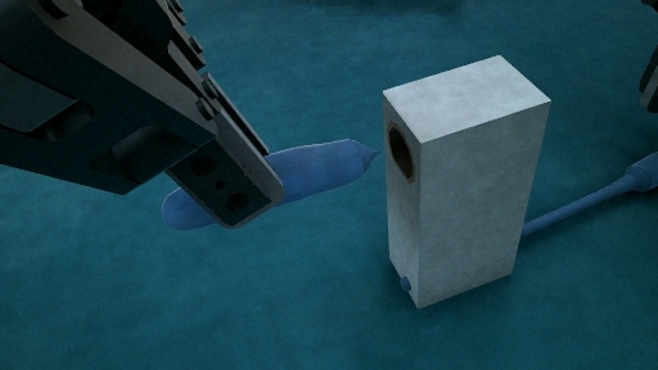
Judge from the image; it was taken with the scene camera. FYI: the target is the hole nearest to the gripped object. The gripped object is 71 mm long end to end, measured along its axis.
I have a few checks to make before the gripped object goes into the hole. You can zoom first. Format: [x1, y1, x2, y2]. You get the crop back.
[280, 50, 460, 230]
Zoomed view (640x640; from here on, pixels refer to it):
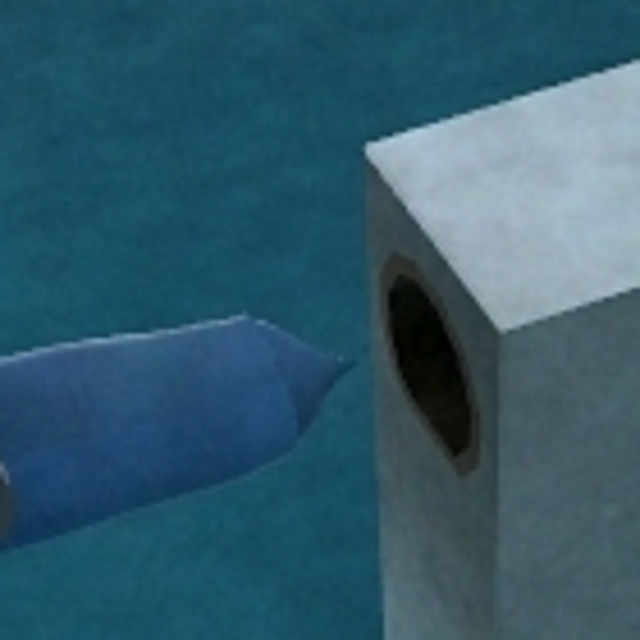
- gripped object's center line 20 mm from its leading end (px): (145, 419)
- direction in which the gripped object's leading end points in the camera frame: [0.96, -0.26, 0.08]
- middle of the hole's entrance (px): (428, 367)
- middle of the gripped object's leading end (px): (359, 361)
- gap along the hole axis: 0.0072 m
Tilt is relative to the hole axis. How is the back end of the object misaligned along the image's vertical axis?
Tilted up
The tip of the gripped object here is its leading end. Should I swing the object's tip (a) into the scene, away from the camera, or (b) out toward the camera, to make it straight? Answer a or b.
a
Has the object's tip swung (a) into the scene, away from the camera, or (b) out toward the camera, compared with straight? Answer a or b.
b
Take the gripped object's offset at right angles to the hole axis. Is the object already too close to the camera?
Yes
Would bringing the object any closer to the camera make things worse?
Yes
